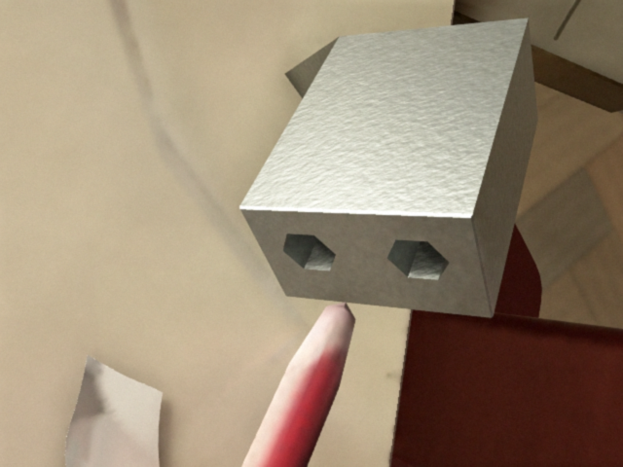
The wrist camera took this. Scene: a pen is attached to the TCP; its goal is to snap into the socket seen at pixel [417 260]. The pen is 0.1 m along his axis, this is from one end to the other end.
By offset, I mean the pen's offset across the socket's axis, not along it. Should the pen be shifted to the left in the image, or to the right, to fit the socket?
It should be shifted to the right.
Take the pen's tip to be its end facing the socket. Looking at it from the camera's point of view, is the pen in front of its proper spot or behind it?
behind
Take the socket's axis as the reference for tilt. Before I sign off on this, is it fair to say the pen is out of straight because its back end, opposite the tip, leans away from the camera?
Yes
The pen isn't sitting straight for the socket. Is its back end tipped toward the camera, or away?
Away
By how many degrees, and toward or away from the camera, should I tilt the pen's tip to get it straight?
3.5 degrees, away from the camera.
